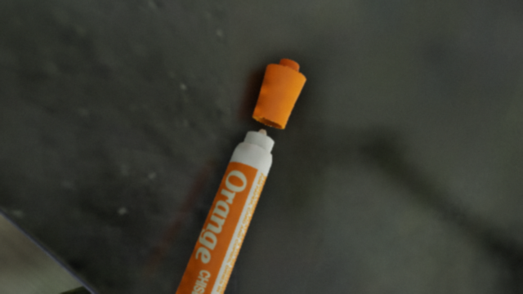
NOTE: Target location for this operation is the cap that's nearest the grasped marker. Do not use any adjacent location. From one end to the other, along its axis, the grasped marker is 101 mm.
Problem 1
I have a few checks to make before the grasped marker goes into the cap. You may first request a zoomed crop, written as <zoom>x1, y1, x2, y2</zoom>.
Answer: <zoom>190, 110, 340, 260</zoom>
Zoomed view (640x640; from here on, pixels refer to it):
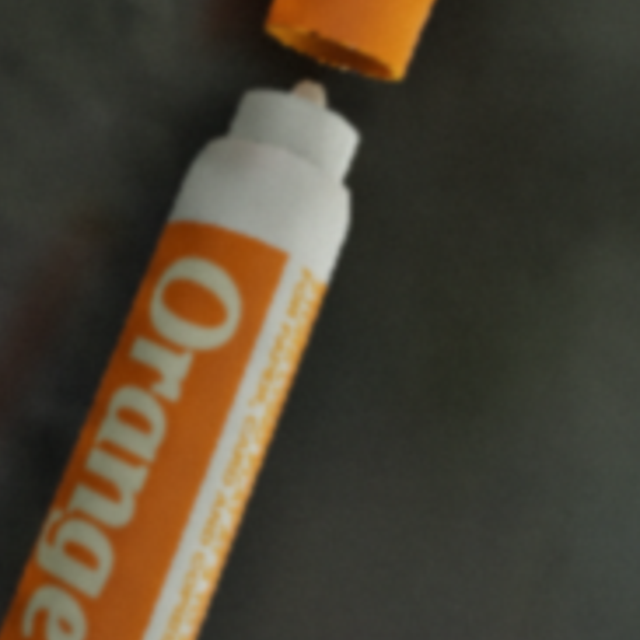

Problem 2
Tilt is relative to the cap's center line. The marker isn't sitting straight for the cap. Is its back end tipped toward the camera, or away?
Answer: Toward

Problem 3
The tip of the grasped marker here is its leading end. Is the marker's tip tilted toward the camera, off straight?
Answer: No.

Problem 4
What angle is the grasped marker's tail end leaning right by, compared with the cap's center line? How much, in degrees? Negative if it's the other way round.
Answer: -1

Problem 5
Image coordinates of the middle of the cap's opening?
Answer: [333, 52]

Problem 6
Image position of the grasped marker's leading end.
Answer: [314, 83]

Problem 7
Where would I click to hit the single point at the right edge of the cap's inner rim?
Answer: [395, 75]

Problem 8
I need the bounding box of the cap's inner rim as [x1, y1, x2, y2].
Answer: [271, 26, 395, 76]

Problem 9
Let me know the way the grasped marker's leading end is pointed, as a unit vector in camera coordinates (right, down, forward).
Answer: [0.34, -0.89, 0.31]

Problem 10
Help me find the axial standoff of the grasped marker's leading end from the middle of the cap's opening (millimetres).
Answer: 3.8

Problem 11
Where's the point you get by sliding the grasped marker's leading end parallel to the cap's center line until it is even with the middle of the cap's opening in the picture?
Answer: [326, 48]
